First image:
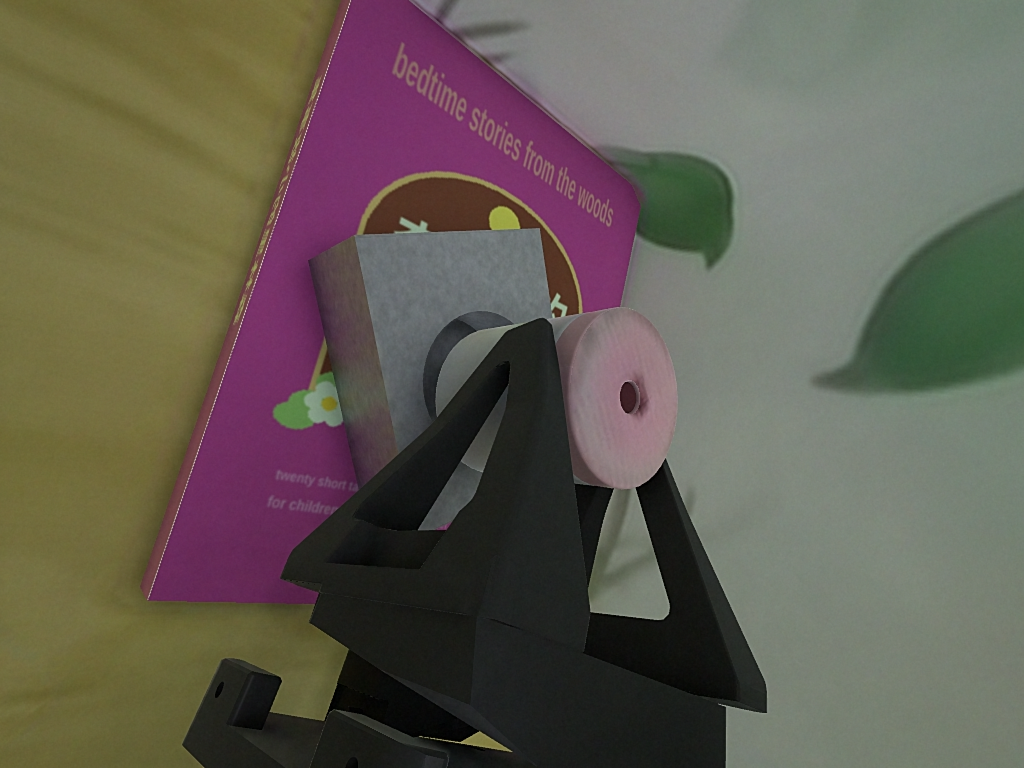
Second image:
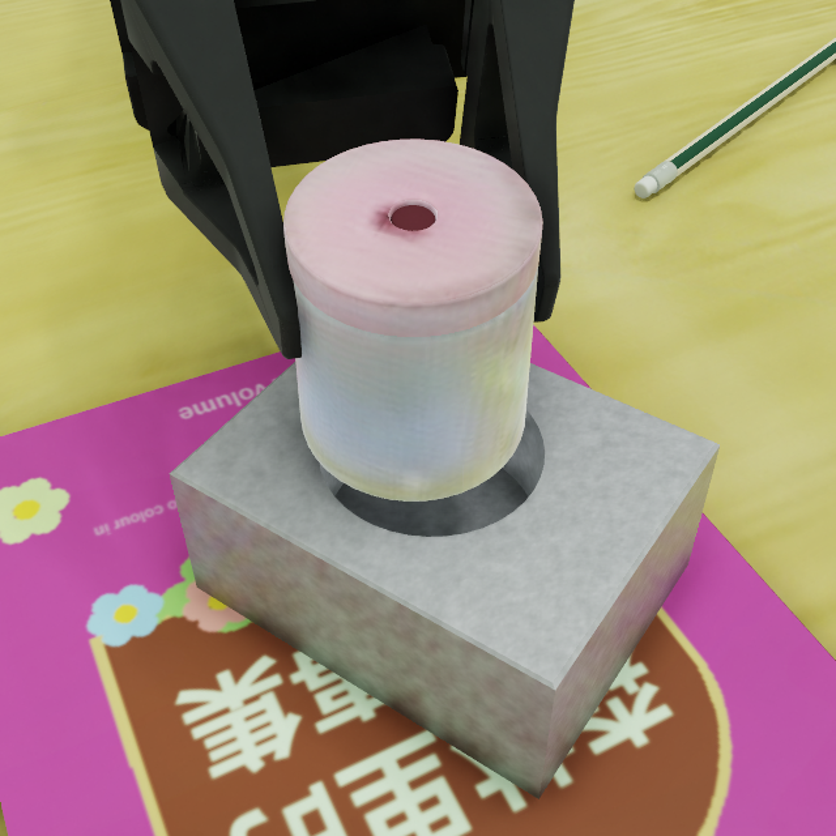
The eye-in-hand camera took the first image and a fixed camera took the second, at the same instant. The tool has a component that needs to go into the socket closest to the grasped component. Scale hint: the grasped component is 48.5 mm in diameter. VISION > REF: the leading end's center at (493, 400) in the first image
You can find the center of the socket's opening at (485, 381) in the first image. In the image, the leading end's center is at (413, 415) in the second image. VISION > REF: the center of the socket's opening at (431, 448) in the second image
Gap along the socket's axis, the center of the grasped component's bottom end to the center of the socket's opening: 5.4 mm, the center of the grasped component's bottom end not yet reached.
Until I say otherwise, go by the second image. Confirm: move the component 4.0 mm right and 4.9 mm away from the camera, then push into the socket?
No. That move goes the wrong way. Swing the component's back end 4° away from the camera, pivoting on its leading end. Shift the component 4.0 mm right and 4.9 mm toward the camera. Then guide it straight in.
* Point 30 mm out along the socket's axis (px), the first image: (544, 383)
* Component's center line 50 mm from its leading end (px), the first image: (613, 397)
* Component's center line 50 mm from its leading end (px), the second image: (413, 237)
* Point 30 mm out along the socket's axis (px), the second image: (431, 345)
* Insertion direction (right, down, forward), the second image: [0.01, 0.71, 0.71]
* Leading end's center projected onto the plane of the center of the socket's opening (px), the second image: (413, 432)
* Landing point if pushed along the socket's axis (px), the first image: (484, 399)
